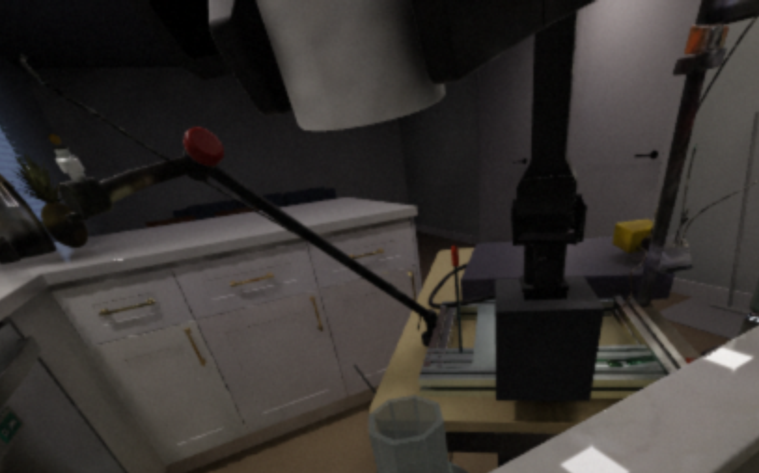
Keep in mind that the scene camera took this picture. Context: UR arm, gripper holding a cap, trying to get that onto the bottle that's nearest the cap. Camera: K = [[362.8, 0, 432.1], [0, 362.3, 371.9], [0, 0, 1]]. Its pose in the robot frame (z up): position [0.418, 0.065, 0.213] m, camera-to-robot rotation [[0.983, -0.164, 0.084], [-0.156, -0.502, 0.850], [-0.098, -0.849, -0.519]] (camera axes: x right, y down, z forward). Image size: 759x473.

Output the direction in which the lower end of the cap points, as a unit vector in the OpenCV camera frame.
[0.15, 0.69, 0.70]

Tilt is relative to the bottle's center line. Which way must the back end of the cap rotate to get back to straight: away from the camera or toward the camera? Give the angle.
Away from the camera, 13°

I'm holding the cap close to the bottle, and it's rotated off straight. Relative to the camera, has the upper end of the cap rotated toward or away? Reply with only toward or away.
toward

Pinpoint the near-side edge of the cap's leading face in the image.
(377,123)

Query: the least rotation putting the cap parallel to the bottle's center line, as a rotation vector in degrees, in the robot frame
[-13, 5, 0]

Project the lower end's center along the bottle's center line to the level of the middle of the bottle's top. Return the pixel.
(416,406)

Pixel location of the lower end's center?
(372,109)

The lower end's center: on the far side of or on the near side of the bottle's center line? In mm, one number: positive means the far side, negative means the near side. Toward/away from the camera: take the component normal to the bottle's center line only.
+3.7

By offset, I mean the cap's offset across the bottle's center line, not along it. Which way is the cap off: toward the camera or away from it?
Away from the camera, 3.7 mm.

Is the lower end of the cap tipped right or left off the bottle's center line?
Right

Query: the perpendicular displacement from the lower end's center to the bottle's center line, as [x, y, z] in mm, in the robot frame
[-3.2, -3.7, 0.0]

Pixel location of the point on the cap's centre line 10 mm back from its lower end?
(352,20)

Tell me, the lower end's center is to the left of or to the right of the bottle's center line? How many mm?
3.1 mm right

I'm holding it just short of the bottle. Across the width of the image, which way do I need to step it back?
To the left.

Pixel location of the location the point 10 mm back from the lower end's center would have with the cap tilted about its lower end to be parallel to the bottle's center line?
(358,22)

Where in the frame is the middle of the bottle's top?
(405,417)

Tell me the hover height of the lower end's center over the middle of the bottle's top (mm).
57.6

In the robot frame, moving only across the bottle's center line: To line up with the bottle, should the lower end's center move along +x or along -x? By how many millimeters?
3.2 mm -x

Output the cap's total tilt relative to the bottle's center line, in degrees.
14
